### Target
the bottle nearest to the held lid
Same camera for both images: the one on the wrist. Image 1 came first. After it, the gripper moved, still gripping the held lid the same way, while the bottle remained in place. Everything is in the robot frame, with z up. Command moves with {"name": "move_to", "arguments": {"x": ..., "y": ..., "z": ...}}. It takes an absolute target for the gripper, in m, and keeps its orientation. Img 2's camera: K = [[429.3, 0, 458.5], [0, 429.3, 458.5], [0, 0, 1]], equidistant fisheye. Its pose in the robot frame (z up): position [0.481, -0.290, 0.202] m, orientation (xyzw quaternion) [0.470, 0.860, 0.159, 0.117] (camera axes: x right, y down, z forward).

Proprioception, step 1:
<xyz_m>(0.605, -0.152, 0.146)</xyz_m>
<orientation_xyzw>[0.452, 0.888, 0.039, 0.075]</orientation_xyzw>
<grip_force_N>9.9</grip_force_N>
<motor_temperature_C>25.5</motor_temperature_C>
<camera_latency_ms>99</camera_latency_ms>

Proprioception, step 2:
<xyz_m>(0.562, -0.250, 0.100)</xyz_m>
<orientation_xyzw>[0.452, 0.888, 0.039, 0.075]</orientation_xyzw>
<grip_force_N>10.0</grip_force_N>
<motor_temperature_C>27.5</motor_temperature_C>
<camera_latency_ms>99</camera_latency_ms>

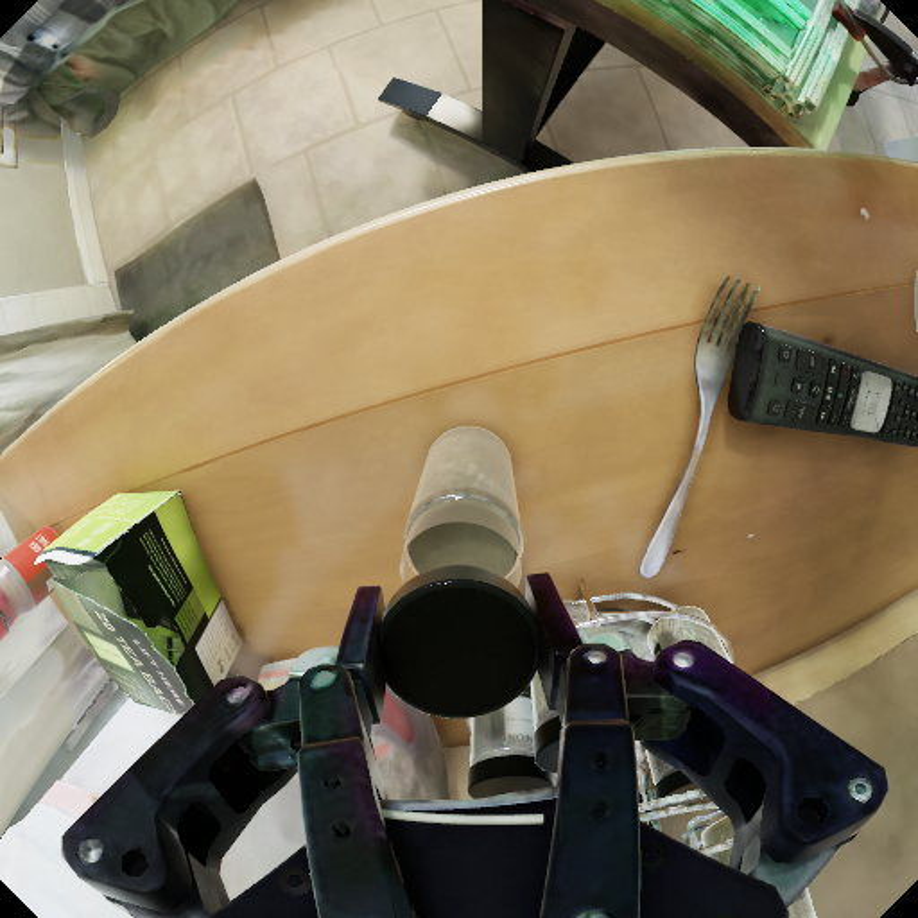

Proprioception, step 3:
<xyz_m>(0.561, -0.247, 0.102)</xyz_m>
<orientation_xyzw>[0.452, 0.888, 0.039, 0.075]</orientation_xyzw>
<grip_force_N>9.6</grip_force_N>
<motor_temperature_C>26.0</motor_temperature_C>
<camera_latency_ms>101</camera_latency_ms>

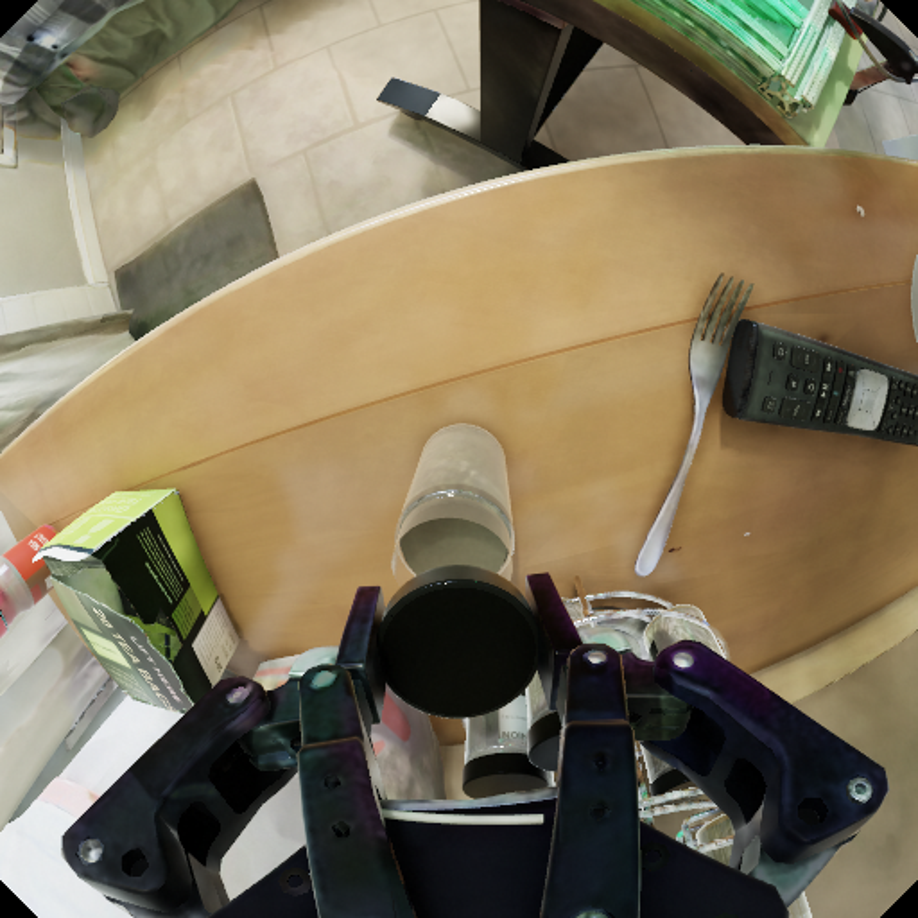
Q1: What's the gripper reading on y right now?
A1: -0.247 m
